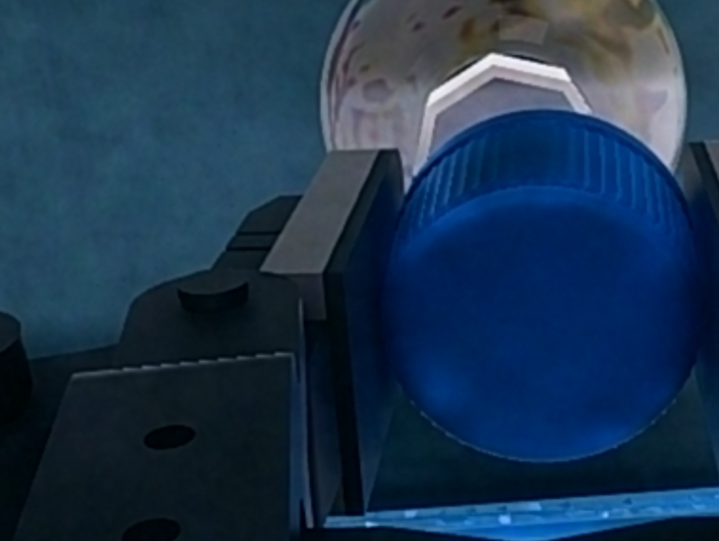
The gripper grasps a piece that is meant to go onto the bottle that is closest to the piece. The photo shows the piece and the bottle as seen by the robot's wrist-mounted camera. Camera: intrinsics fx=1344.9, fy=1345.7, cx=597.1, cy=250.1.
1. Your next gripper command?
Tilt the piece's back end 3° right and 12° up in the image, pivoting on its leading end. Move the piece 2.8 mm left and 3.5 mm up in the image. Then push it straight on.

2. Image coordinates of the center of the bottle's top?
[512, 165]

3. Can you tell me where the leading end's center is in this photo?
[545, 248]

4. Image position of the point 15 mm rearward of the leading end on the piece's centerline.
[542, 318]

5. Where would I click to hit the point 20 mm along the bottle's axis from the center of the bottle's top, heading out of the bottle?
[515, 196]

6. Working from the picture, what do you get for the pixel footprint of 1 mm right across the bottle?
8.1

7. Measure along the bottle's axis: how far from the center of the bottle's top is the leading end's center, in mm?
Unclear from nearly end-on: roughly 18 to 36 mm. A look from the side would settle it.

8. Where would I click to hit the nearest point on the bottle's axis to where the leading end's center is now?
[517, 215]

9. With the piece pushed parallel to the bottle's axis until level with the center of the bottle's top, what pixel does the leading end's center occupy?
[535, 193]
